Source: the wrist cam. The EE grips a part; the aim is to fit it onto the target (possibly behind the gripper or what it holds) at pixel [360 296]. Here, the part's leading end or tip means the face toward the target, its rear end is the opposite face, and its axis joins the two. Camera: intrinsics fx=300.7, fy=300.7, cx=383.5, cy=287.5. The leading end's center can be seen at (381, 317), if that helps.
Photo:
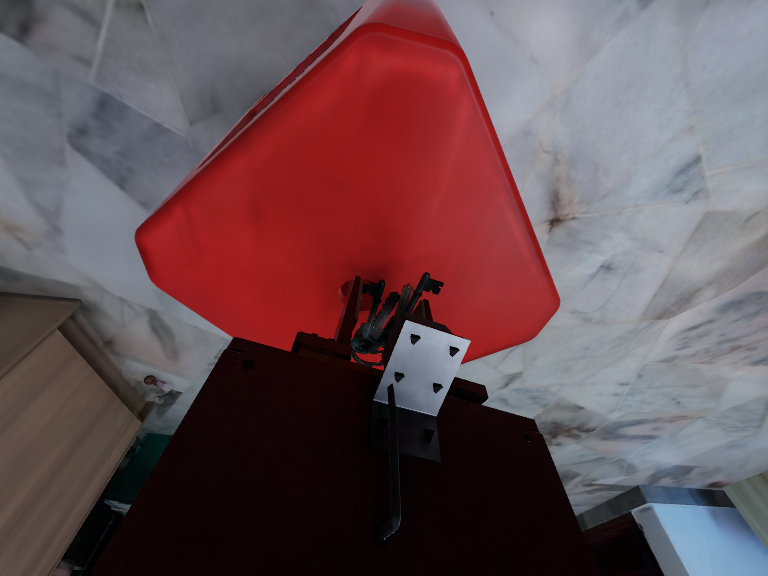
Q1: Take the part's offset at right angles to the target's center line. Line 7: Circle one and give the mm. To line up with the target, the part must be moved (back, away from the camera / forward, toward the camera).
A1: Back, away from the camera, 15.0 mm
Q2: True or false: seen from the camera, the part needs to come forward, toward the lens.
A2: False
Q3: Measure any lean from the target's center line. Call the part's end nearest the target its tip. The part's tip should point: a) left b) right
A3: a
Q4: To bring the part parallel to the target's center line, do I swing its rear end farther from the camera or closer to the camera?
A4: Farther
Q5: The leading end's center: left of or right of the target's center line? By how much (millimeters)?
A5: 17.6 mm right
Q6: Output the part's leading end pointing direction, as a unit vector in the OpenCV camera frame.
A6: [0.04, -0.61, 0.79]
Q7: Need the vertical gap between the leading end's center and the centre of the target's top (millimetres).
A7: 37.6
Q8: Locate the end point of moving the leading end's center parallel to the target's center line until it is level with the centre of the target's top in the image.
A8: (382, 283)
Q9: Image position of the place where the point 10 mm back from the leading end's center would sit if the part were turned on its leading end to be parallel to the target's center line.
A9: (381, 328)
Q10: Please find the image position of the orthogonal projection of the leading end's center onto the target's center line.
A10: (356, 330)
